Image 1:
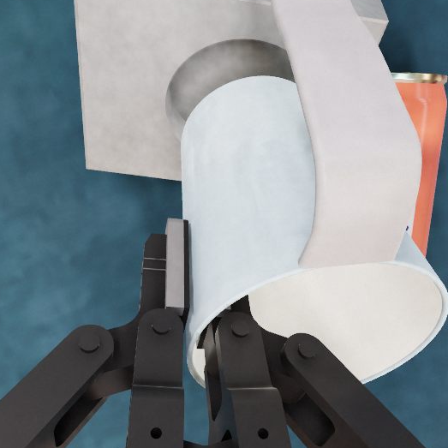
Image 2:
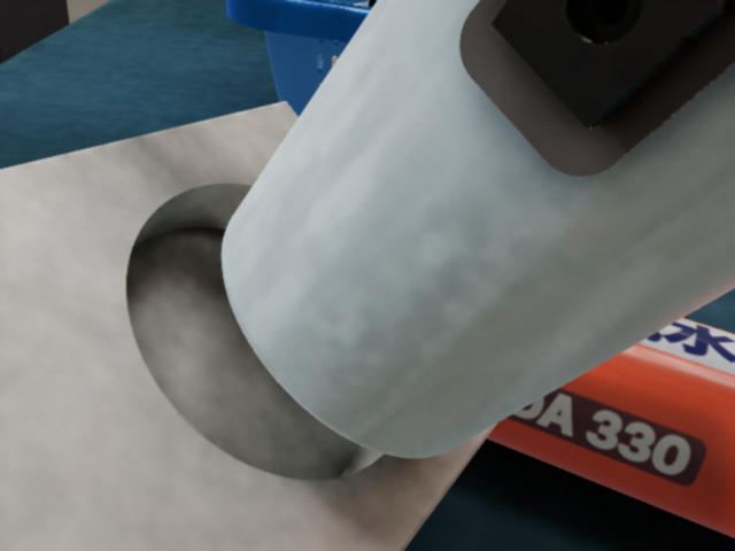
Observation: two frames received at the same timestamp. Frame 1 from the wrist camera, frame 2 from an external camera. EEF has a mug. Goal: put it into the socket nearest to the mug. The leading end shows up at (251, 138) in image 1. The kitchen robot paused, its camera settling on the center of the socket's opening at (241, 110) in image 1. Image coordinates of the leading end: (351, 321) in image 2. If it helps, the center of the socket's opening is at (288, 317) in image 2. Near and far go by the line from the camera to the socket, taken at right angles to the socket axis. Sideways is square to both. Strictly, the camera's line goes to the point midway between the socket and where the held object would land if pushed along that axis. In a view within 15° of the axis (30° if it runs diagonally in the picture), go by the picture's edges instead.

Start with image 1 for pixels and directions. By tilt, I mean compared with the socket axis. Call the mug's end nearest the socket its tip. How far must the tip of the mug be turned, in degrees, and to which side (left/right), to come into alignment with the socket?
10 degrees, right
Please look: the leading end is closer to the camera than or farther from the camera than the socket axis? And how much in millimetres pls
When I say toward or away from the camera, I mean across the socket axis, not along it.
Farther, 9.5 mm
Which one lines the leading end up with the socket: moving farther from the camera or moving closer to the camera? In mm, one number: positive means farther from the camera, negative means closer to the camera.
-9.5
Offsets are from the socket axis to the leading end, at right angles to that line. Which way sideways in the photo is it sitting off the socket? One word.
right
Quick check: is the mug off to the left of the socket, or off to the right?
It's off to the right.
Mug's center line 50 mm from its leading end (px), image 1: (277, 218)
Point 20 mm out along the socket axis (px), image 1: (241, 139)
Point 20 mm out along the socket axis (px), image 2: (345, 266)
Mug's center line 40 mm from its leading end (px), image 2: (494, 188)
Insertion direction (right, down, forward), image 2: [-0.60, 0.51, 0.62]
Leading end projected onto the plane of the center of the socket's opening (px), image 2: (330, 338)
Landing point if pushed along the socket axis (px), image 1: (251, 127)
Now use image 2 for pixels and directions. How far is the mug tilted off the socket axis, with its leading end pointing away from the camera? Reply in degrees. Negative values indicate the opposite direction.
-10
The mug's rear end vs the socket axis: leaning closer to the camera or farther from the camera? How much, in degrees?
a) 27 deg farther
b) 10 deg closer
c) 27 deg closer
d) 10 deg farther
d
